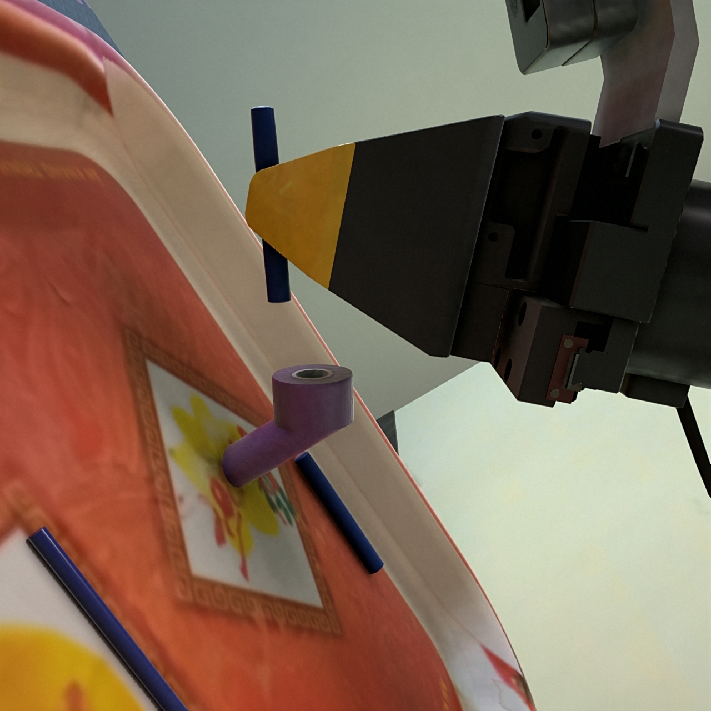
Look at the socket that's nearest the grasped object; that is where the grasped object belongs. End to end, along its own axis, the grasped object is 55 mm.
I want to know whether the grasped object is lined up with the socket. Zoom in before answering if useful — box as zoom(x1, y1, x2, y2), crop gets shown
zoom(180, 210, 390, 420)
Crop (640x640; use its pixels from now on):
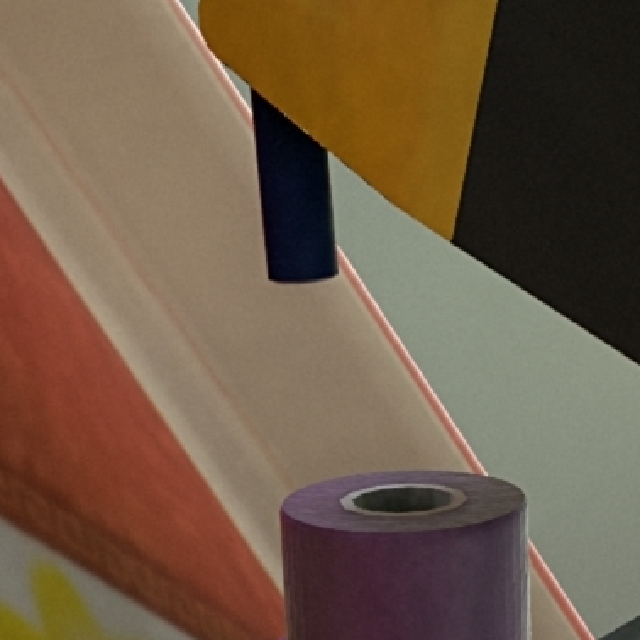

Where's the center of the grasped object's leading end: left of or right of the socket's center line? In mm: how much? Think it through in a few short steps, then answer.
Leading end at (303, 281), socket at (403, 499)
Gap along the axis ≈ 20.9 mm
Pushed straight in, it lands at (313, 488)
Its miss has a component of 90.0 px left
Scale that way ≈ 10.18 px/mm
Offset = 90.0 / 10.18 = 8.8 mm
Answer: Left, 8.8 mm

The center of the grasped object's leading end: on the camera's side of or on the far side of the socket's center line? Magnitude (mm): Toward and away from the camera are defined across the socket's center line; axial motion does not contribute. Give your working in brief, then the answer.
Leading end at (303, 281), socket at (403, 499)
Gap along the axis ≈ 20.9 mm
Pushed straight in, it lands at (313, 488)
Its miss has a component of 14.8 px away from the camera
Scale that way ≈ 2.52 px/mm
Offset = 14.8 / 2.52 = 5.9 mm
Answer: Far side, 5.9 mm
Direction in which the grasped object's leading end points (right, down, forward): [0.07, 0.98, 0.20]
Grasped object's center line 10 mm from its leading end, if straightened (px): (298, 178)
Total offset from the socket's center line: 10.6 mm
